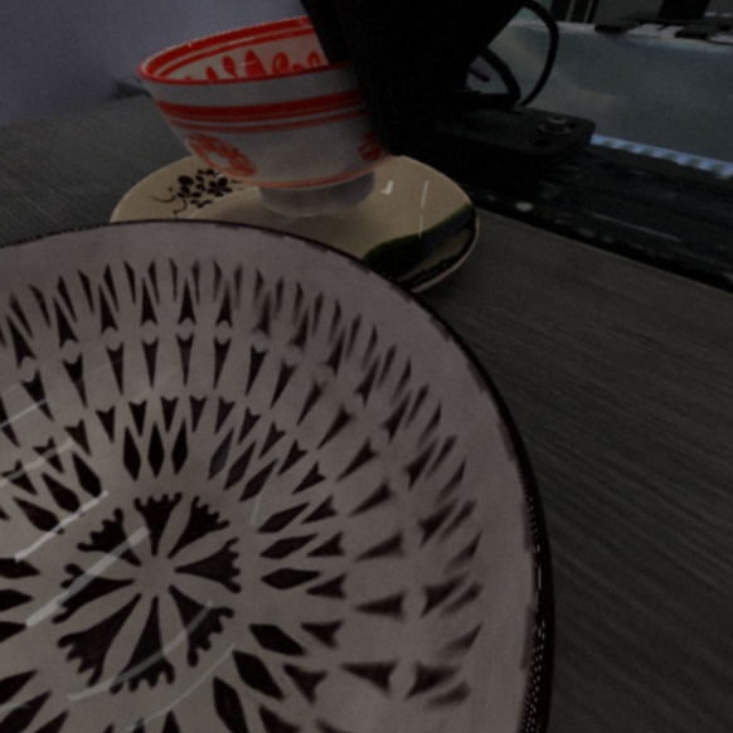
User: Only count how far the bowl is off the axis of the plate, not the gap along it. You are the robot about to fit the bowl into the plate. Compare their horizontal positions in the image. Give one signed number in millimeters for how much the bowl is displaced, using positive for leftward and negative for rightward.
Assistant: -11 mm
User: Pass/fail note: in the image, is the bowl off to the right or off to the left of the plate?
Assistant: Off to the right
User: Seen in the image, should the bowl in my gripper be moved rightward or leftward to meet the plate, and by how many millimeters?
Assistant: Leftward, 11 mm
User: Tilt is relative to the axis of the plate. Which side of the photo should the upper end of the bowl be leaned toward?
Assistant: The right.
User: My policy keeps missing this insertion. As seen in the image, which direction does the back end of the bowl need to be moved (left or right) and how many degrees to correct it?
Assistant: Right, 7.4 degrees
